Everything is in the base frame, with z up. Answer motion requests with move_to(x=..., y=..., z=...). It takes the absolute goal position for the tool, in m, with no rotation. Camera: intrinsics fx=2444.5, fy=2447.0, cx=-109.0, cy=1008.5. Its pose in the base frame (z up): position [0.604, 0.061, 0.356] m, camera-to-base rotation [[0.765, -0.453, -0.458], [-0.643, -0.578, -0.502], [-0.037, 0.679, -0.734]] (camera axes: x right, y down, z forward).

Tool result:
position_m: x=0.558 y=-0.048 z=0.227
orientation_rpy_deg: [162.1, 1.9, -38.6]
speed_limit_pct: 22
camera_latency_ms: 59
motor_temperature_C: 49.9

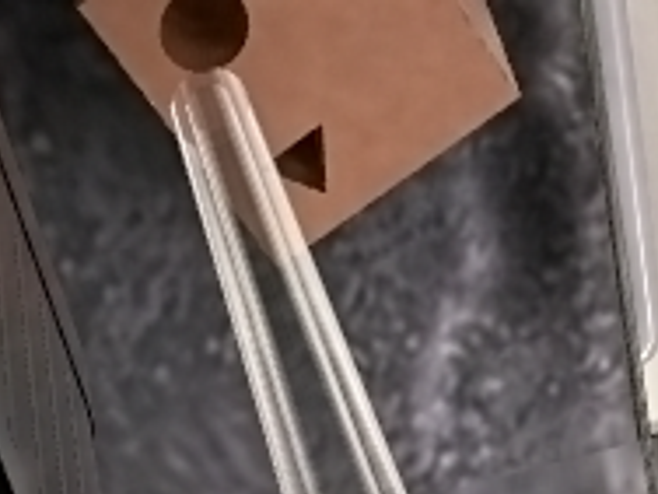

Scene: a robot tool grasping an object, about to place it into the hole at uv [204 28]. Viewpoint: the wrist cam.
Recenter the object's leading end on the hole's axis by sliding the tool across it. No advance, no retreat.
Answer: move_to(x=0.563, y=-0.039, z=0.227)
